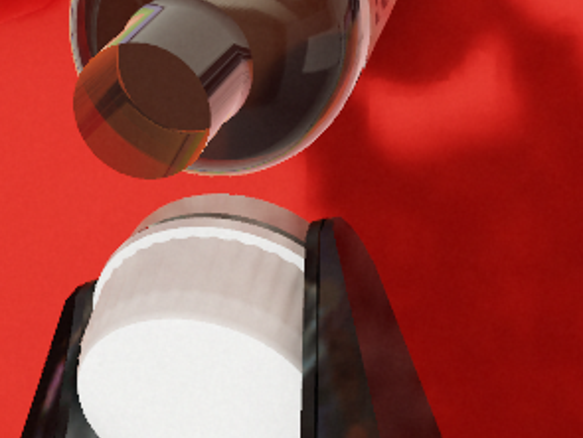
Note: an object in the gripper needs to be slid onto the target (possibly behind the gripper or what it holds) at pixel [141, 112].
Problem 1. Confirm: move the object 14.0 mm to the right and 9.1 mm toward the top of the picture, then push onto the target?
Not yet. That move goes the wrong way. Swing the object's tail end 14 degrees toward the top of the picture, pivoting on its leading end. Shift the object 14.0 mm to the left and 9.1 mm toward the top of the picture. Then guide it straight on.
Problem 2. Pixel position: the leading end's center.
(238, 287)
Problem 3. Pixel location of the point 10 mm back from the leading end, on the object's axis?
(213, 366)
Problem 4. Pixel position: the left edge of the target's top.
(72, 106)
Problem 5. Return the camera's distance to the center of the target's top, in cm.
12.1 cm
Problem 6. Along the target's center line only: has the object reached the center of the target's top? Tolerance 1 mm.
no
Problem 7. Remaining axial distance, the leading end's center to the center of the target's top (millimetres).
16.7 mm
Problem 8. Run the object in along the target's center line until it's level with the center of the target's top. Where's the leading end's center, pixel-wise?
(276, 210)
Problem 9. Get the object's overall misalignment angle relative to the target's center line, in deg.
14
